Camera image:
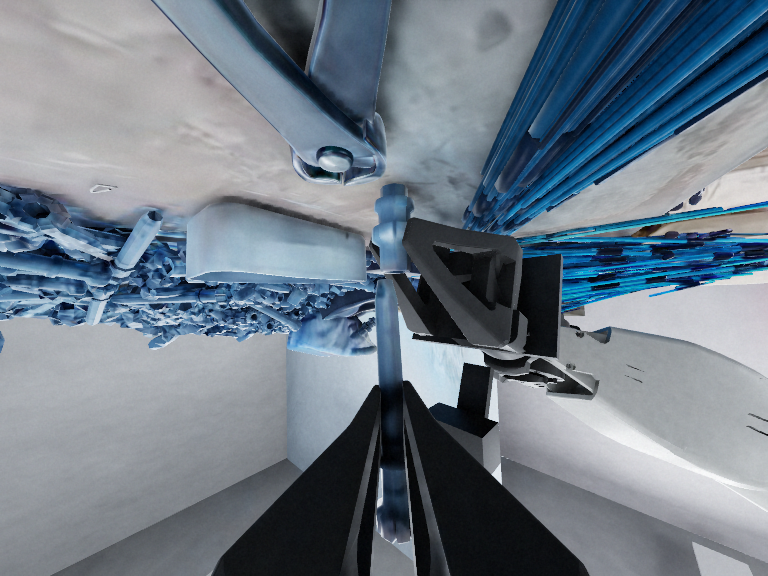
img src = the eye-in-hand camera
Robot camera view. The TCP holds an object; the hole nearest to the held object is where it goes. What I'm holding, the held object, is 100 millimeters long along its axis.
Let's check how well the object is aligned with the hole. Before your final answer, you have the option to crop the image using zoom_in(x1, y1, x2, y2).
zoom_in(330, 260, 450, 380)
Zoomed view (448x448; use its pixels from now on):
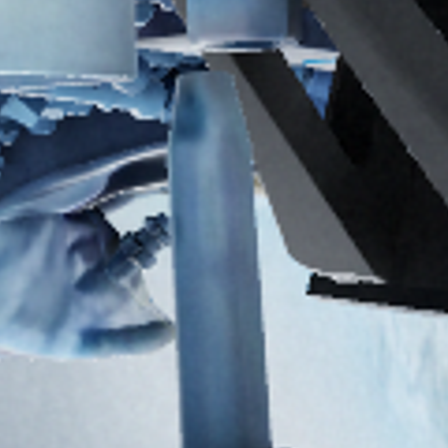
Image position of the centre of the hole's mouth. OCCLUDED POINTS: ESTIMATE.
[245, 45]
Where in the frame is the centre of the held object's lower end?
[204, 76]
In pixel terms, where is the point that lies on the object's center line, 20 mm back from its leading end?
[214, 239]
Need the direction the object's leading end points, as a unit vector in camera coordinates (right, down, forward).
[-0.06, -0.99, 0.16]
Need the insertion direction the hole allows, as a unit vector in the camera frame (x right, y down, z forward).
[-0.03, -1.00, 0.04]
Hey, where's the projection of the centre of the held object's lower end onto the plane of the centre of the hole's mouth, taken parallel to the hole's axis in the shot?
[203, 38]
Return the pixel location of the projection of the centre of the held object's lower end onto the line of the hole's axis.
[246, 80]
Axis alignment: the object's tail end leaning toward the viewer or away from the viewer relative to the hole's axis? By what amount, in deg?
6 deg toward
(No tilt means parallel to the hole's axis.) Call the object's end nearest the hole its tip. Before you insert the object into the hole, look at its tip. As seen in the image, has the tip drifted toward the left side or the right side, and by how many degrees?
The left side, 2 degrees
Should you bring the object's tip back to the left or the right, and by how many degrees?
The right, 2°
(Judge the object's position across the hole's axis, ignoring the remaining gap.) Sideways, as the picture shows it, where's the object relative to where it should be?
Too far left
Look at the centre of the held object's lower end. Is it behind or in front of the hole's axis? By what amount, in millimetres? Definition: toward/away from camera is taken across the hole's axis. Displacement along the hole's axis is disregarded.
Can't tell exactly from this view: somewhere between 15.0 mm in front and 4.0 mm behind. I'd look again from closer, or from another side.
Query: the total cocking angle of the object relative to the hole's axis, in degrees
7
